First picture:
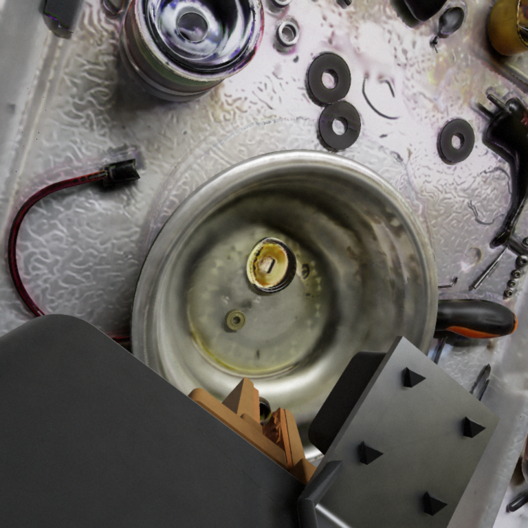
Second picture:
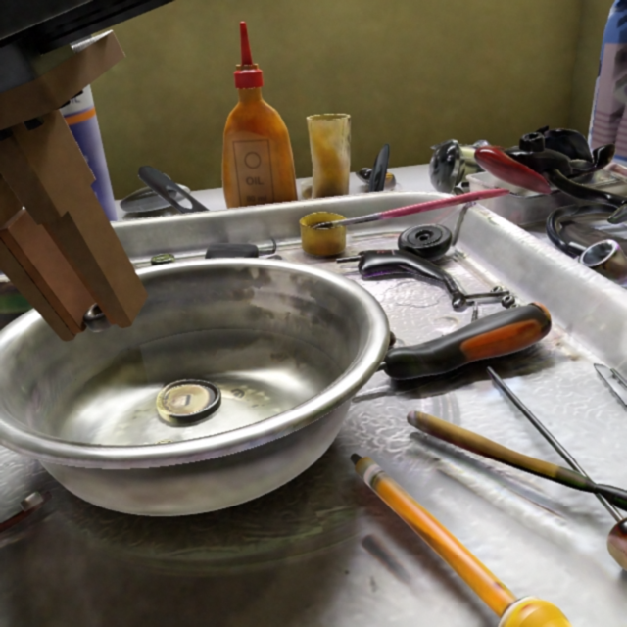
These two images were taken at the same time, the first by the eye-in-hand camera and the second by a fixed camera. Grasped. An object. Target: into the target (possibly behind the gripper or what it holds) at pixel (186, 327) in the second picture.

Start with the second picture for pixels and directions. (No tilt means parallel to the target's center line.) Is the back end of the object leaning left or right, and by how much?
Left, 19°
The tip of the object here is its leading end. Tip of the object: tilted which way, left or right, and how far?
19° to the right
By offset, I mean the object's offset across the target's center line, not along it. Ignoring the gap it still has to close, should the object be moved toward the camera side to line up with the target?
No
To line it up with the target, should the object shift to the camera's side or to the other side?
the other side
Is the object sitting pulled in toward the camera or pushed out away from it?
Pulled in toward the camera, 29 mm.
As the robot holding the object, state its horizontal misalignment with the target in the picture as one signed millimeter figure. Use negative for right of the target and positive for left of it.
+23 mm
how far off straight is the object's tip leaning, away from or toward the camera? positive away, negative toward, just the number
+5°
